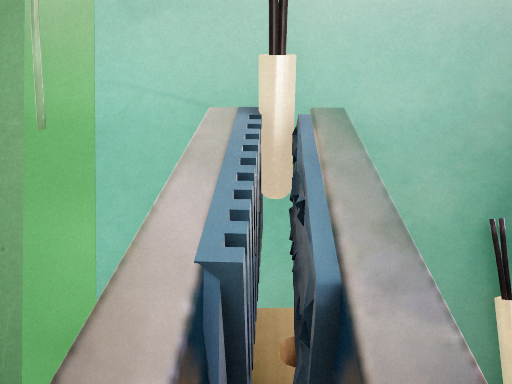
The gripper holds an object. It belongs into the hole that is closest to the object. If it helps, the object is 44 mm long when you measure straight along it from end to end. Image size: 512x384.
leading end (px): [275, 195]
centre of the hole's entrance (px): [297, 351]
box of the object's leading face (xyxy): [258, 189, 291, 201]
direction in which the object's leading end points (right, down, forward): [0.00, 0.94, 0.34]
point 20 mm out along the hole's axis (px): [295, 253]
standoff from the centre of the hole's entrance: 26.3 mm
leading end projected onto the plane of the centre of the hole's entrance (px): [280, 317]
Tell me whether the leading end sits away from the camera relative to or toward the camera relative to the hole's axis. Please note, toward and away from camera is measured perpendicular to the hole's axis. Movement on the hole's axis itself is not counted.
away
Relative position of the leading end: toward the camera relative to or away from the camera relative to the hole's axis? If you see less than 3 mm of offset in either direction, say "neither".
away
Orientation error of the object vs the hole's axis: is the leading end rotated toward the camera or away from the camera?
toward
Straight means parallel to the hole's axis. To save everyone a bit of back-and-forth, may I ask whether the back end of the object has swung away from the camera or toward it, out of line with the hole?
Away
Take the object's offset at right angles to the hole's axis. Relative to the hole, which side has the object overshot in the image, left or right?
Left
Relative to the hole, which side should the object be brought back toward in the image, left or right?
Right
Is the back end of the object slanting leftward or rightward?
It slants rightward.
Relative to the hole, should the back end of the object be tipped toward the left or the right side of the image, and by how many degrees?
Toward the left side, 3.1 degrees
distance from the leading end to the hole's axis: 9.6 mm
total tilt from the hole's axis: 4.0°
